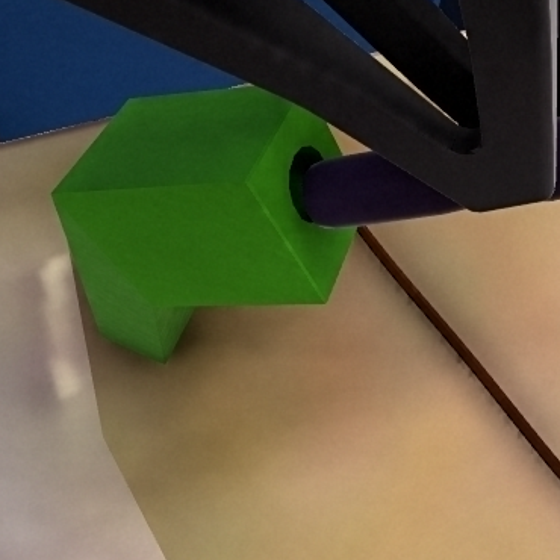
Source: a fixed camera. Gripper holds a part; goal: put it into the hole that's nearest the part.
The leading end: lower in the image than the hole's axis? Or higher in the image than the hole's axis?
lower
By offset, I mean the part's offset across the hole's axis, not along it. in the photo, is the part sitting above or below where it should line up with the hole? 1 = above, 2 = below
2
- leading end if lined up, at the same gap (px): (321, 183)
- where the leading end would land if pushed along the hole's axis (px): (305, 196)
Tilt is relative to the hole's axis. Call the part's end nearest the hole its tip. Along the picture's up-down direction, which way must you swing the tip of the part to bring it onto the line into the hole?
Upward
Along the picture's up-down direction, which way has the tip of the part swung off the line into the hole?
Downward
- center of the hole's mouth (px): (310, 184)
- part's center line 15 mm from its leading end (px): (388, 186)
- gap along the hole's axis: 2.2 mm
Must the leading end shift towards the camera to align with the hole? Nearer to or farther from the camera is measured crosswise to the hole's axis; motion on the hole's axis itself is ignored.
no
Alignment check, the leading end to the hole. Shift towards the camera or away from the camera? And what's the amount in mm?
2.1 mm away
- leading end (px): (315, 196)
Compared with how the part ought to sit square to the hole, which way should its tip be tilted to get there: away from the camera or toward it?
Toward it
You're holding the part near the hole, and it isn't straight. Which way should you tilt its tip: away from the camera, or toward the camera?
toward
